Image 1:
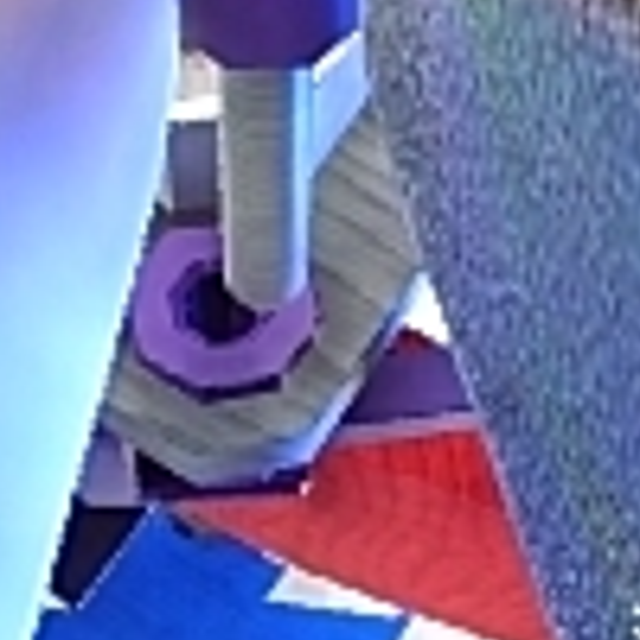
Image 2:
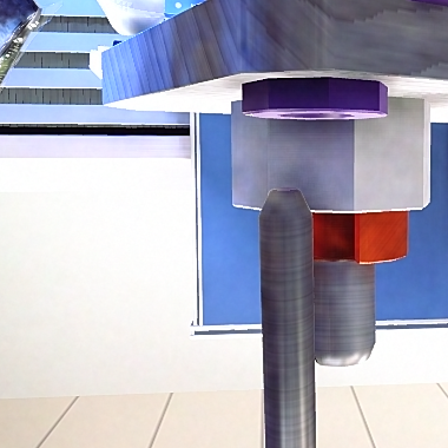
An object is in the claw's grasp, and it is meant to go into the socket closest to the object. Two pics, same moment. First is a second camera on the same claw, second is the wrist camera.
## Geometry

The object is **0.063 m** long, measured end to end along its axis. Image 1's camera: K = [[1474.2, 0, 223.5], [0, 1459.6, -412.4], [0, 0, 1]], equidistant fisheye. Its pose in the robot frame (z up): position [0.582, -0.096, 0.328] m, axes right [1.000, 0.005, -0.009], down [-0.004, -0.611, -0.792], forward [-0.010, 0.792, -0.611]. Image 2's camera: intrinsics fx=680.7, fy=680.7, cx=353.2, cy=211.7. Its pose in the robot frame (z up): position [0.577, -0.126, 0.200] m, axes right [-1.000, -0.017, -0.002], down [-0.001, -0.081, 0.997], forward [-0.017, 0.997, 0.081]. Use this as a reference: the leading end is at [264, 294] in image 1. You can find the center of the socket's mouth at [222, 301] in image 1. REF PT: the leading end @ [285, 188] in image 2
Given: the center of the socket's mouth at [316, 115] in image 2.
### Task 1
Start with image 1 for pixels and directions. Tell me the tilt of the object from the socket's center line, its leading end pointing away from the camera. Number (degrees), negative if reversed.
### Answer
-5
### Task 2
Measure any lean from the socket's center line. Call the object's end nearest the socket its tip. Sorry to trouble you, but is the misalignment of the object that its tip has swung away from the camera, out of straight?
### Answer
No
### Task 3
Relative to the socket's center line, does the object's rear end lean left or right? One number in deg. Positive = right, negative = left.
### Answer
0
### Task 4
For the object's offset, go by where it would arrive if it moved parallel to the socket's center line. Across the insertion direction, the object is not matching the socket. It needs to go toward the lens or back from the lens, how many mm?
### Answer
Back from the lens, 3.6 mm.
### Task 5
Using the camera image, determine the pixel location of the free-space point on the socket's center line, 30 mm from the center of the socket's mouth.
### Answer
[218, 150]
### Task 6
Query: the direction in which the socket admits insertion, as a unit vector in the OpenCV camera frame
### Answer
[0.01, 0.79, 0.61]
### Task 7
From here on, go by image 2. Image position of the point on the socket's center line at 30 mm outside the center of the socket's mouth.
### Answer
[316, 337]
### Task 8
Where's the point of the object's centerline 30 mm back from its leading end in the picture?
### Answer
[289, 407]
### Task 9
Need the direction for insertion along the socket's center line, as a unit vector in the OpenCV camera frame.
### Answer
[0.00, -1.00, -0.08]
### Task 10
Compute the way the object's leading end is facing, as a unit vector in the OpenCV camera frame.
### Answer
[0.00, -0.99, -0.17]
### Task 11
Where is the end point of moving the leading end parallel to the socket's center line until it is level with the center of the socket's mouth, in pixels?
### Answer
[284, 113]
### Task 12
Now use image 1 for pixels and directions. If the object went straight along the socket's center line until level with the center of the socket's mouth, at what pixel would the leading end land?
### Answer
[263, 334]
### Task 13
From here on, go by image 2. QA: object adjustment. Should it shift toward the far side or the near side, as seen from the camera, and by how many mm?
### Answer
Far side, 3.4 mm
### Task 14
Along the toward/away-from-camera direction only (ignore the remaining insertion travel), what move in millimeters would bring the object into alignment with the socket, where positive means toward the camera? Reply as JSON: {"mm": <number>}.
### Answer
{"mm": -3.4}
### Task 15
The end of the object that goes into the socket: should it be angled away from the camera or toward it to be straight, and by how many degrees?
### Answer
Away from the camera, 5°
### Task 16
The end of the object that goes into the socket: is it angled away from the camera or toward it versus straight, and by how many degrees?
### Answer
Toward the camera, 5°
